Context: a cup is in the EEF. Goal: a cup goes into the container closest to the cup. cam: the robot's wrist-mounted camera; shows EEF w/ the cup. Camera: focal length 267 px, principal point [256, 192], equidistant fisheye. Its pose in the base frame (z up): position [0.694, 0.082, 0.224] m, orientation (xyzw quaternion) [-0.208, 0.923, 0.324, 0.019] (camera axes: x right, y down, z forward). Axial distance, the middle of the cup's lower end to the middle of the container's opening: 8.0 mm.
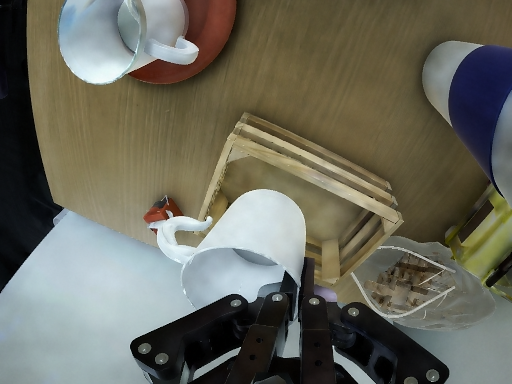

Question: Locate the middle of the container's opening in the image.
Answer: [293, 229]
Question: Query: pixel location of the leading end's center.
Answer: [266, 225]
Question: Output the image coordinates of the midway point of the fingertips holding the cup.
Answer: [302, 270]
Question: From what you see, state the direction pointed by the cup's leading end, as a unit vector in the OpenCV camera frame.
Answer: [0.22, -0.39, 0.89]
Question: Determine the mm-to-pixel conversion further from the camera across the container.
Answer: 0.8
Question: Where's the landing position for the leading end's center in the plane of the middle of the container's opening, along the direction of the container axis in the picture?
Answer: [267, 218]
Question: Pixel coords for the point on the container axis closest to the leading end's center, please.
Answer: [292, 236]
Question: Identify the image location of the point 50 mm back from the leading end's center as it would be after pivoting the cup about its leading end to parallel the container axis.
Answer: [255, 274]
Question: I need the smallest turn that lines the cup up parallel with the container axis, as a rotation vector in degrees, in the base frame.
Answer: [-11, -8, 0]
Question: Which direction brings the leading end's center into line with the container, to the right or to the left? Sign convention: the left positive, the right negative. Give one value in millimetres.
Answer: -23.3
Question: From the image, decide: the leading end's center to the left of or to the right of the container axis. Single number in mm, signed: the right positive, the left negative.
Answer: -23.3
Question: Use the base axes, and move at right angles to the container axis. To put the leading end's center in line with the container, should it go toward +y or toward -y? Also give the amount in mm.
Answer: +y, 0.2 mm
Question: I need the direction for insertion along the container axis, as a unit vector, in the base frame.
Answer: [0.00, 0.00, -1.00]
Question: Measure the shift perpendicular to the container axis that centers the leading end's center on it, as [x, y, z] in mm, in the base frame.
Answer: [-24.8, 0.2, 0.0]
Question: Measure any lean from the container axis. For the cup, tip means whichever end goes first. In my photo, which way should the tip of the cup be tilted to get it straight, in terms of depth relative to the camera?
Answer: Toward the camera
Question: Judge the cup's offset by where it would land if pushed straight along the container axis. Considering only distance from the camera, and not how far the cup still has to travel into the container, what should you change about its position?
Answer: Move it farther from the camera
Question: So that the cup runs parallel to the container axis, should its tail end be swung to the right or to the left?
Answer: Right
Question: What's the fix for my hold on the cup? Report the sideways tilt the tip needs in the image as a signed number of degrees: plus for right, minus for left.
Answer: -3°
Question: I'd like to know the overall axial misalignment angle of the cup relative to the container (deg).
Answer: 13 degrees
